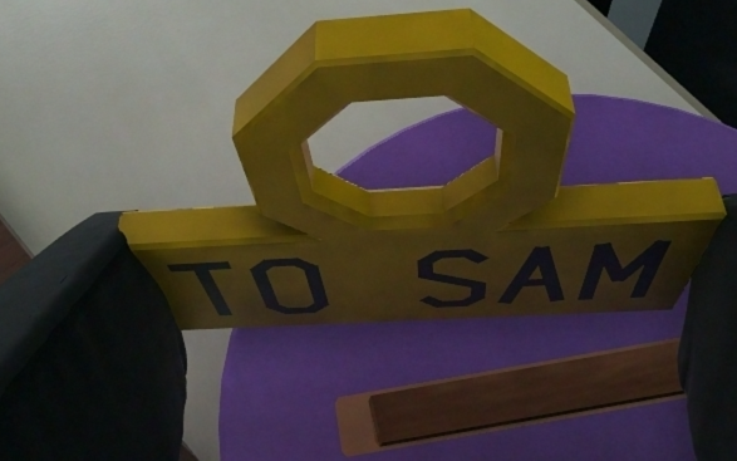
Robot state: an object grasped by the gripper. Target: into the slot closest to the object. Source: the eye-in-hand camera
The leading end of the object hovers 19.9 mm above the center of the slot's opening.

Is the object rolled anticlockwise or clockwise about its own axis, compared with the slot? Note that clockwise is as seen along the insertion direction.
clockwise

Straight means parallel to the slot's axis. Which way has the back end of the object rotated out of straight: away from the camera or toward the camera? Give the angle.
Away from the camera, 1.8°

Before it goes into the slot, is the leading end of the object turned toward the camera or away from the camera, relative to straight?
toward

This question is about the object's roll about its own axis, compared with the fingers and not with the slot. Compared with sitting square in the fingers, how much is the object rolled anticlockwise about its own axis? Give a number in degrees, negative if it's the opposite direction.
0.5
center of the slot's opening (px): (587, 383)
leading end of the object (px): (413, 304)
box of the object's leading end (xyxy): [171, 274, 675, 332]
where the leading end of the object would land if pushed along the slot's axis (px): (417, 370)
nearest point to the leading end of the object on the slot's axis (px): (622, 316)
